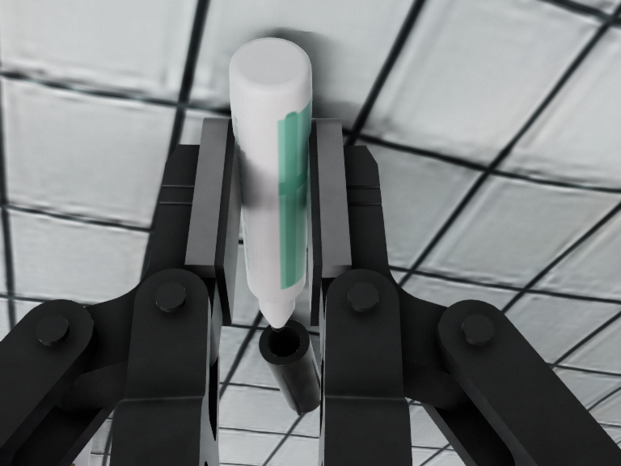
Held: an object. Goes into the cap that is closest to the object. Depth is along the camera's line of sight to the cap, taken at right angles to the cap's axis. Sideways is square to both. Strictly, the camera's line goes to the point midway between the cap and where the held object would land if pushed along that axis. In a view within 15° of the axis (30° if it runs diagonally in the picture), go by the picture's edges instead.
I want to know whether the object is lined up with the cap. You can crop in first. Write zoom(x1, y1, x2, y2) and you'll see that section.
zoom(210, 240, 340, 370)
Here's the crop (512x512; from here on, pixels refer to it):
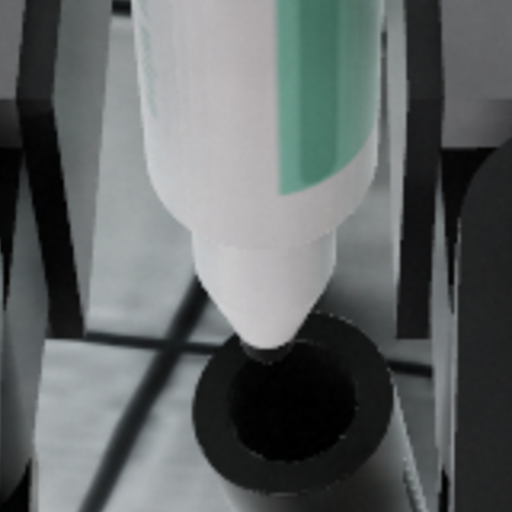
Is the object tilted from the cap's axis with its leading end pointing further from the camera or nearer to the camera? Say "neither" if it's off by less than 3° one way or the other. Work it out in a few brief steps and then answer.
Leading end at (267, 339)
30 mm back along its center line: (261, 130)
If it were straight, that would be at (184, 126)
The difference has a component of 27.8 px nearer to the camera
At about 12.58 px/mm, that's 27.8 / 12.58 = 2.2 mm
Its back end leans asin(2.2 / 30) = 4° that way, so its leading end points further from the camera
Answer: further
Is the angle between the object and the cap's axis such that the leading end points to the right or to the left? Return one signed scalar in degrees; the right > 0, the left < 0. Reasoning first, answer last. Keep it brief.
Leading end at (267, 339)
30 mm back along its center line: (261, 130)
If it were straight, that would be at (184, 126)
The difference has a component of 70.1 px to the right
At about 15.24 px/mm, that's 70.1 / 15.24 = 4.6 mm
Its back end leans asin(4.6 / 30) = 9° that way, so its leading end points to the left
Answer: -9
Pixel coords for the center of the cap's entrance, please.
(291, 400)
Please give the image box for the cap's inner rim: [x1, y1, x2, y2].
[226, 341, 357, 460]
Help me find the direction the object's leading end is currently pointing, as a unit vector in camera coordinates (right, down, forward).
[-0.02, 0.56, 0.82]
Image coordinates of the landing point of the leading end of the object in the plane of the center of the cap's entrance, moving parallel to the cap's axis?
(290, 399)
